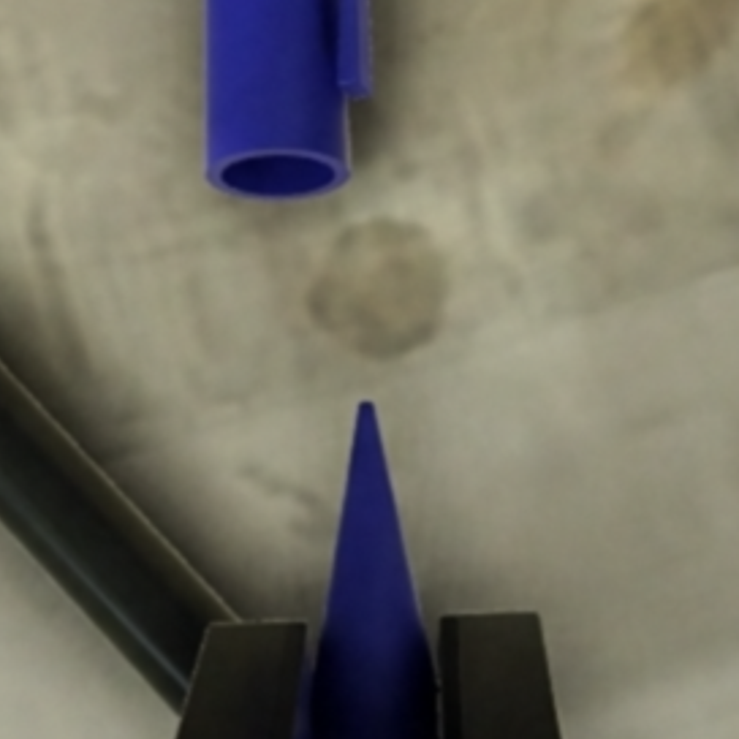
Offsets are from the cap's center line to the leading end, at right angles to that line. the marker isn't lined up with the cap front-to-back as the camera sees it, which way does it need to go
back, away from the camera

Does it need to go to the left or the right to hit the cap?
left

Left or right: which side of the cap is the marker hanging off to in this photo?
right
